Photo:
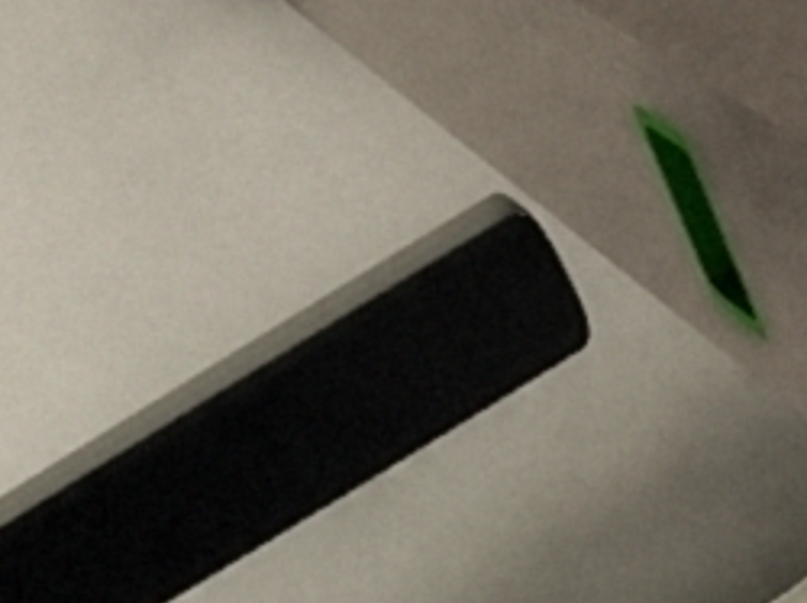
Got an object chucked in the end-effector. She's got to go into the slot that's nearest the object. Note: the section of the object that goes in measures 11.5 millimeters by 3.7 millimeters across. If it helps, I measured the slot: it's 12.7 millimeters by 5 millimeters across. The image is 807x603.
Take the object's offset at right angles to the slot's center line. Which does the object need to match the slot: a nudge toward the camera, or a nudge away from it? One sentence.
It needs a nudge toward the camera.
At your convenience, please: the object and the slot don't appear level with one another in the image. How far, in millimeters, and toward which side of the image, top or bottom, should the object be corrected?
Toward the bottom, 2.3 mm
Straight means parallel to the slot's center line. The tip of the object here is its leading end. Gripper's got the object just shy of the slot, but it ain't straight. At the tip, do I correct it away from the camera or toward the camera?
Away
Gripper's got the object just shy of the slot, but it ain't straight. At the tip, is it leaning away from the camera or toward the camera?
Toward
